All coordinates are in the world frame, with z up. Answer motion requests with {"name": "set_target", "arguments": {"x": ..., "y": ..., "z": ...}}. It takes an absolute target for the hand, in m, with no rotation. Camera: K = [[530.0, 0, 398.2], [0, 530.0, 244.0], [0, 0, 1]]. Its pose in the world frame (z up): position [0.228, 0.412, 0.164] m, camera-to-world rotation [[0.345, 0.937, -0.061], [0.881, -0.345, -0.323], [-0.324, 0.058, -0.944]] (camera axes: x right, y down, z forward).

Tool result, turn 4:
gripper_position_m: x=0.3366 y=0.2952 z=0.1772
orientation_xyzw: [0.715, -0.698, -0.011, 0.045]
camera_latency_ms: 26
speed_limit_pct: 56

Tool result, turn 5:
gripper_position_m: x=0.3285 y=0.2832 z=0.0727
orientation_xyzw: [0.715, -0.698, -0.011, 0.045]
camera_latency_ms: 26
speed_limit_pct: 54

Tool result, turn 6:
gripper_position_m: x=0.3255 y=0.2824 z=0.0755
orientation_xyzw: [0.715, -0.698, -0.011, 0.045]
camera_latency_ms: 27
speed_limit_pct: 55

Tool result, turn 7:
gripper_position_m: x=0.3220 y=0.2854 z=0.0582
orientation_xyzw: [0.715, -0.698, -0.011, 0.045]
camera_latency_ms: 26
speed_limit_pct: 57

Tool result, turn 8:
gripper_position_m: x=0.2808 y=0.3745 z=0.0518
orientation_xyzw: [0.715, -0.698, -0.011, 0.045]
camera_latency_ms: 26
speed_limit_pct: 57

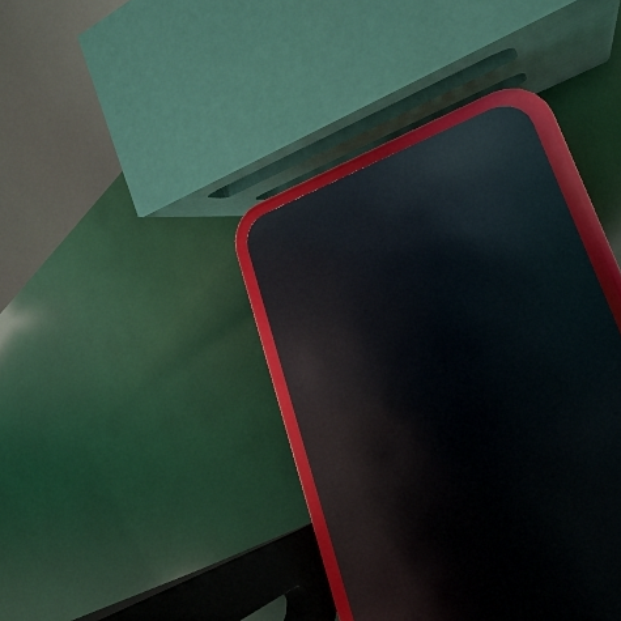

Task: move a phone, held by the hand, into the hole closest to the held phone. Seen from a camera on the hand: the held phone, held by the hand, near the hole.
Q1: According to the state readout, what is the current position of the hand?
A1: x=0.2808 y=0.3745 z=0.0518
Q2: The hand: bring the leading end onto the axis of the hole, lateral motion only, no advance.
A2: {"name": "set_target", "arguments": {"x": 0.2808, "y": 0.3716, "z": 0.0527}}
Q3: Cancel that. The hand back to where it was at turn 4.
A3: {"name": "set_target", "arguments": {"x": 0.3366, "y": 0.2952, "z": 0.1772}}
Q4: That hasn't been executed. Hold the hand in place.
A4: {"name": "set_target", "arguments": {"x": 0.2808, "y": 0.3745, "z": 0.0518}}
